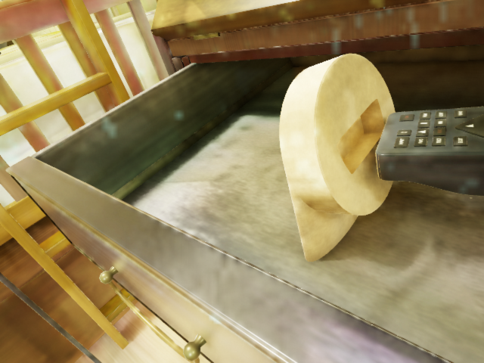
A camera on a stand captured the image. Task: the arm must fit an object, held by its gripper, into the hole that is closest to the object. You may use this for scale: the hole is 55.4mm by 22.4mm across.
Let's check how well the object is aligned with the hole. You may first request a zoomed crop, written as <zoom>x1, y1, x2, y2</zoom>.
<zoom>260, 80, 470, 290</zoom>
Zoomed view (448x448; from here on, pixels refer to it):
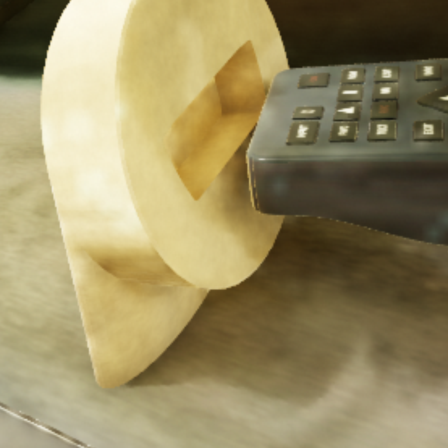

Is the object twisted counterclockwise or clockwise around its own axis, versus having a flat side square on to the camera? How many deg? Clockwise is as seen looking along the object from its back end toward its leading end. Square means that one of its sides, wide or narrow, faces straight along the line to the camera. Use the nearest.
29° counterclockwise

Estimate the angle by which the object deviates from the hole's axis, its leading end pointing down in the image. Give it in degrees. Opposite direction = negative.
-5

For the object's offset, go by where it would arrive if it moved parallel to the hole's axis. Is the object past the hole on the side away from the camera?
Yes

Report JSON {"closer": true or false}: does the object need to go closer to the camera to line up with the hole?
{"closer": true}

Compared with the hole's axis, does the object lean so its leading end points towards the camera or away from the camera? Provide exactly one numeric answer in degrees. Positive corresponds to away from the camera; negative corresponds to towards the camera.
-16
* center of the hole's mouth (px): x=221, y=118
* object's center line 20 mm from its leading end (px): x=347, y=137
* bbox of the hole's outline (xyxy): [163, 39, 265, 196]
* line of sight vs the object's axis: 80°
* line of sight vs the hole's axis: 62°
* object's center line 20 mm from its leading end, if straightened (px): x=342, y=131
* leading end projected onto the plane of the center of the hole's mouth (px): x=234, y=142
